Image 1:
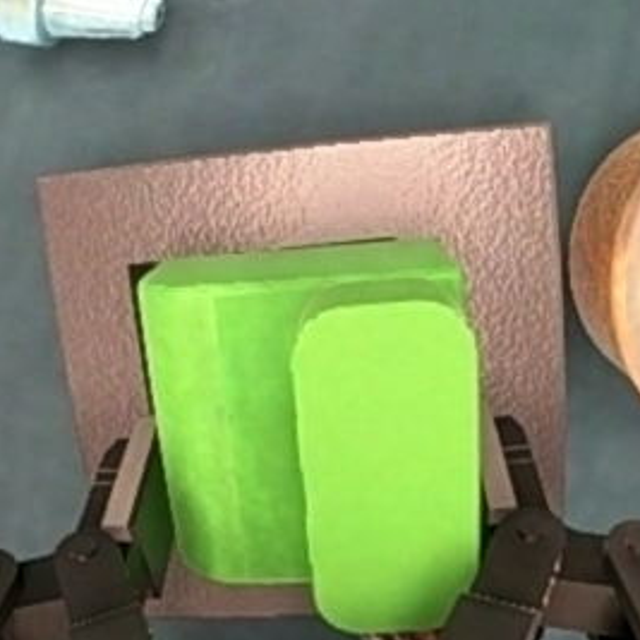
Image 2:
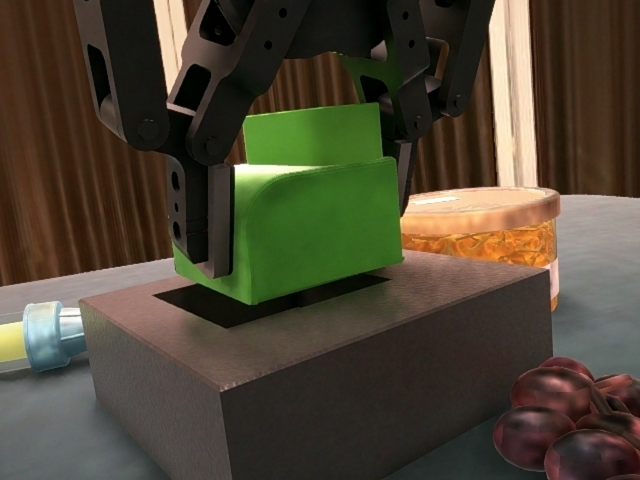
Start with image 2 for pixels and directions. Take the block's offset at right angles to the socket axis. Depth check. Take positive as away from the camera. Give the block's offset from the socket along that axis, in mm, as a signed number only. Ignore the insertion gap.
+6

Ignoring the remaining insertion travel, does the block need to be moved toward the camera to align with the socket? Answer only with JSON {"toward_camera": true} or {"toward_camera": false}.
{"toward_camera": true}

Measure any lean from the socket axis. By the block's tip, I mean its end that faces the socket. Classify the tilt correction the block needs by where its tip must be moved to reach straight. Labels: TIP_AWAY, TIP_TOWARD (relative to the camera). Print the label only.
TIP_TOWARD

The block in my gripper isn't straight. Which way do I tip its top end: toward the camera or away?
Away from the camera.

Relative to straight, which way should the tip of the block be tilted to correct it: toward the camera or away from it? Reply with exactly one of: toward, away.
toward

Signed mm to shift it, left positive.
8 mm

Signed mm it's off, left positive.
-8 mm
